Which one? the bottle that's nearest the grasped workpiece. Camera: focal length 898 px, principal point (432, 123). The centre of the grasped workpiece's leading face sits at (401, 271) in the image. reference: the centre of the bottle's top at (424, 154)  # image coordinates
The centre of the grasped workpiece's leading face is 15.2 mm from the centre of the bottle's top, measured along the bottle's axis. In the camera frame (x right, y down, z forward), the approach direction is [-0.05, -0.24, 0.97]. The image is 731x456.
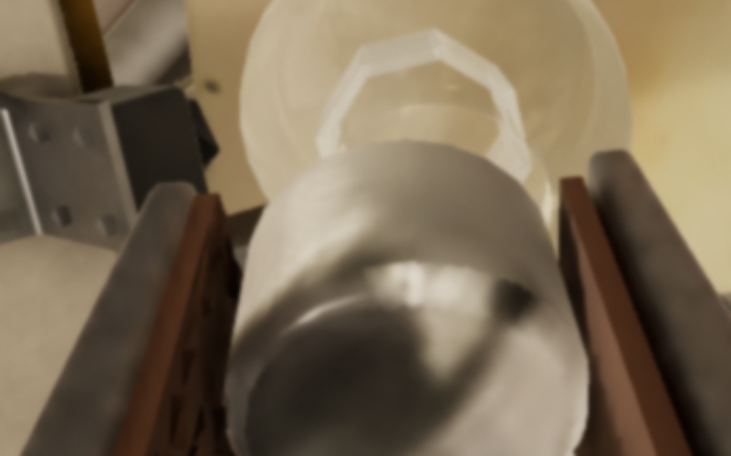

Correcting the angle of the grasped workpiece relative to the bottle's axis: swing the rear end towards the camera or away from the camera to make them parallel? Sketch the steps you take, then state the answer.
Leading end at (401, 271)
20 mm back along its center line: (411, 430)
If it were straight, that would be at (406, 375)
The difference has a component of 60.0 px away from the camera
At about 11.53 px/mm, that's 60.0 / 11.53 = 5.2 mm
Its rear end leans asin(5.2 / 20) = 15° that way, so its leading end points towards the camera
So: Towards
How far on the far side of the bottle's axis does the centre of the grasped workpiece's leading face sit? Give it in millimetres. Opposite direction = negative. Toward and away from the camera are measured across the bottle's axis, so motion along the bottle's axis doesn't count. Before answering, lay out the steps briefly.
Leading end at (401, 271), bottle at (424, 154)
Gap along the axis ≈ 15.2 mm
Pushed straight on, it lands at (399, 219)
Its miss has a component of 62.4 px away from the camera
Scale that way ≈ 8.38 px/mm
Offset = 62.4 / 8.38 = 7.4 mm
So: +7.4
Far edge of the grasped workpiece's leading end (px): (413, 383)
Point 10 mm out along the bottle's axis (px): (428, 180)
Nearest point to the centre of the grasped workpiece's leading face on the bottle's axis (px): (430, 196)
